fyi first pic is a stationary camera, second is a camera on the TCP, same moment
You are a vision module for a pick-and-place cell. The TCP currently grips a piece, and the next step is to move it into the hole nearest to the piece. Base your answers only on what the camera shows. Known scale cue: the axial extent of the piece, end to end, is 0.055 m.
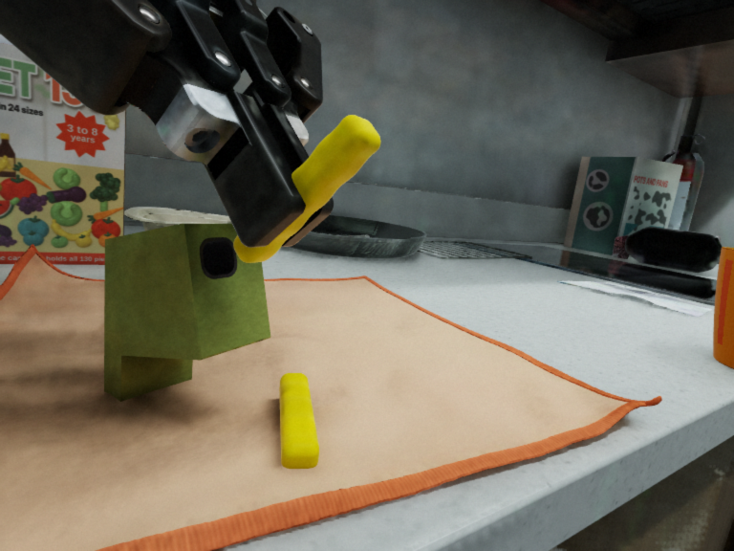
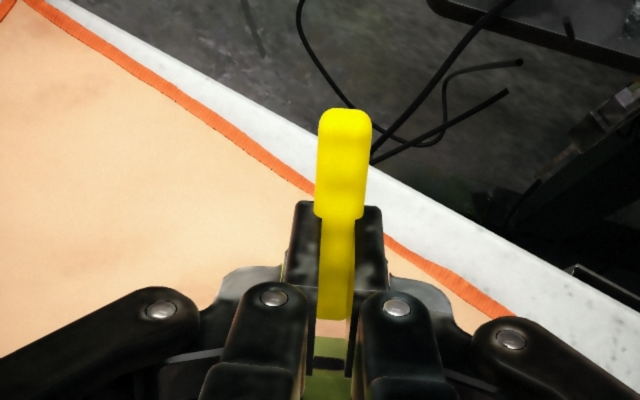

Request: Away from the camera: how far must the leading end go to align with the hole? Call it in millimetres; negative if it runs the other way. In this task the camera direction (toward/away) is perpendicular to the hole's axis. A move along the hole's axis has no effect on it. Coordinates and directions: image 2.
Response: -0.1

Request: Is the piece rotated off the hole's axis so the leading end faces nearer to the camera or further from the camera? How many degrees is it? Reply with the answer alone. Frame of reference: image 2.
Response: Further, 30.3 degrees
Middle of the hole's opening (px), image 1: [219, 257]
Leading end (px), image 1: [246, 254]
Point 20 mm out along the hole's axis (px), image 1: [263, 252]
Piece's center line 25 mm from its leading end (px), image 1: [295, 203]
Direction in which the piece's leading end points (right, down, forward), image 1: [-0.68, 0.56, 0.47]
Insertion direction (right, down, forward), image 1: [-0.85, 0.06, 0.53]
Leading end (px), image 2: [329, 313]
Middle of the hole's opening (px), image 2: [324, 363]
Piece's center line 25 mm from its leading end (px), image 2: [336, 231]
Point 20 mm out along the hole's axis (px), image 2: [331, 285]
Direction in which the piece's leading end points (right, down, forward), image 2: [-0.06, 0.86, 0.51]
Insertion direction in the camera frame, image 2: [-0.09, 1.00, 0.01]
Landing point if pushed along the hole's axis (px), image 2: [325, 363]
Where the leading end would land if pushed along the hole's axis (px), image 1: [218, 258]

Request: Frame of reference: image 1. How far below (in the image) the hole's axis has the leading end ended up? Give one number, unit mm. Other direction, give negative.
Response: +0.1
